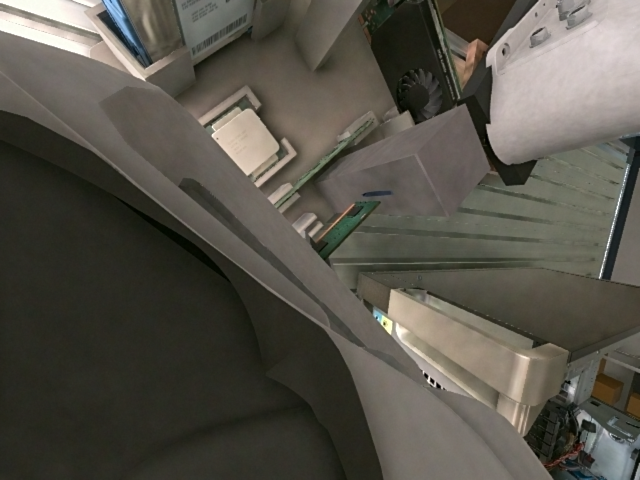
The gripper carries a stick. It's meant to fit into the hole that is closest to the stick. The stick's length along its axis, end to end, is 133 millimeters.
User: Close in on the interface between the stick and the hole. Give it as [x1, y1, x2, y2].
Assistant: [270, 130, 410, 270]
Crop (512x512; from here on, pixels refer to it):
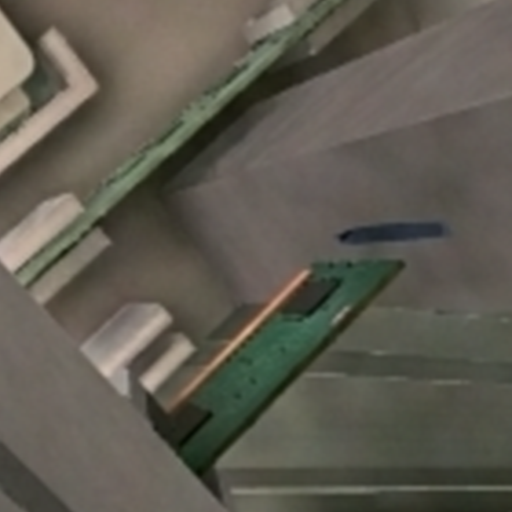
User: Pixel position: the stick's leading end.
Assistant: (356, 263)
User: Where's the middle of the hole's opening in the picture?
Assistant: (385, 233)
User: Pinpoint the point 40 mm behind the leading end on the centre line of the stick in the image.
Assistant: (217, 403)
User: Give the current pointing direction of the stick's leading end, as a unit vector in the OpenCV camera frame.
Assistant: [0.69, -0.70, 0.18]
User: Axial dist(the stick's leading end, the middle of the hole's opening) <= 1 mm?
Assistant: No
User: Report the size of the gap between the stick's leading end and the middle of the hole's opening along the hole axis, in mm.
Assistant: 4.8 mm
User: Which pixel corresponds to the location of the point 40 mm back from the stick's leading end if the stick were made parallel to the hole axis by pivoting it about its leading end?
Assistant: (218, 402)
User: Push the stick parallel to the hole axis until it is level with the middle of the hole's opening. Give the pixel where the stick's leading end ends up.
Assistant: (371, 247)
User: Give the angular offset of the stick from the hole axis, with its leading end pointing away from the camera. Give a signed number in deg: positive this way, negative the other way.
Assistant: -1.3
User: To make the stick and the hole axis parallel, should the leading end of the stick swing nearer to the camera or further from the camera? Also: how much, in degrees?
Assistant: Further, 1.3°
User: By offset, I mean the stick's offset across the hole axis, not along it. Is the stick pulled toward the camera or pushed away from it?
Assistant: pushed
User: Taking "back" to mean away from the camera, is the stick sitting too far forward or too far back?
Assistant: too far back
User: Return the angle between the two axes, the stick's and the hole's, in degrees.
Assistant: 1.3°
